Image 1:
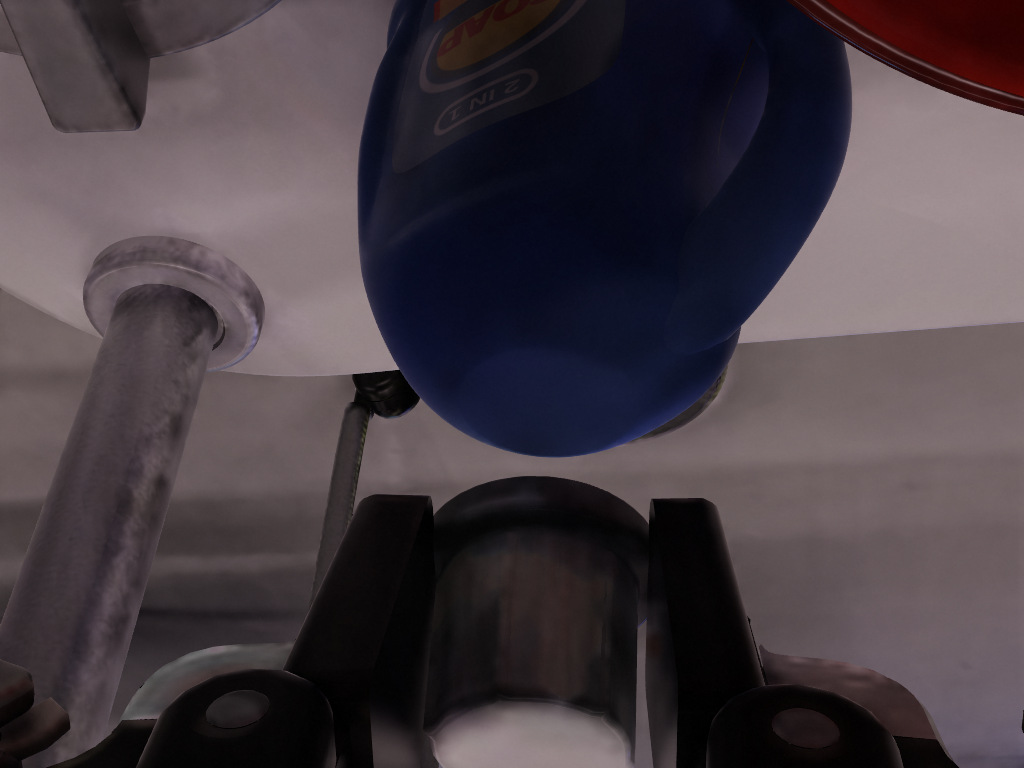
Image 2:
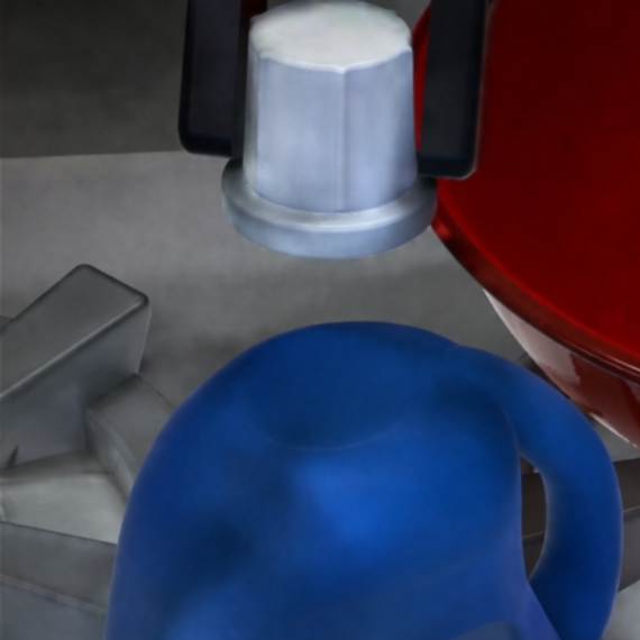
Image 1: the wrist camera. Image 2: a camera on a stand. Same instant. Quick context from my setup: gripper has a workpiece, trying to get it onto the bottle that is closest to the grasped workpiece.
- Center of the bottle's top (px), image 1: (549, 404)
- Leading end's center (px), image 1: (540, 554)
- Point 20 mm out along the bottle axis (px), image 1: (539, 542)
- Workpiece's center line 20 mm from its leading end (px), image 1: (531, 717)
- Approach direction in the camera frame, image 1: [0.08, -0.78, 0.62]
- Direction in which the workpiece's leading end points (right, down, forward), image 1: [0.06, -0.68, 0.73]
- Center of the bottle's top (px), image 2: (328, 385)
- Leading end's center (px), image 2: (329, 207)
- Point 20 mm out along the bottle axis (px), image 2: (321, 263)
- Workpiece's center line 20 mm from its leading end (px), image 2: (330, 59)
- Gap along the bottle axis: 24.7 mm
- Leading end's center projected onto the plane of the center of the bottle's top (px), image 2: (337, 358)
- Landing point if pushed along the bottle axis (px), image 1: (552, 378)
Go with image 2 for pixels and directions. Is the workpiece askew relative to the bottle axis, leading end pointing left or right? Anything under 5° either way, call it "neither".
neither
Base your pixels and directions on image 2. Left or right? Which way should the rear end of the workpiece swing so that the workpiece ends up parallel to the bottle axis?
Left
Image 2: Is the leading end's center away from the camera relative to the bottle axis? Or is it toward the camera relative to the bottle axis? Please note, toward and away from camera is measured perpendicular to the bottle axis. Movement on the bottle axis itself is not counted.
Away
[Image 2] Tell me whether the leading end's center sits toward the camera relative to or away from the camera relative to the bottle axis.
Away
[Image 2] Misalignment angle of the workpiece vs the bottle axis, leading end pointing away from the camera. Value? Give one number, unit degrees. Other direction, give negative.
-8.6
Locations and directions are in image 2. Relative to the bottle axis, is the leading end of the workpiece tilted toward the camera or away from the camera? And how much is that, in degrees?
Toward, 8.6°
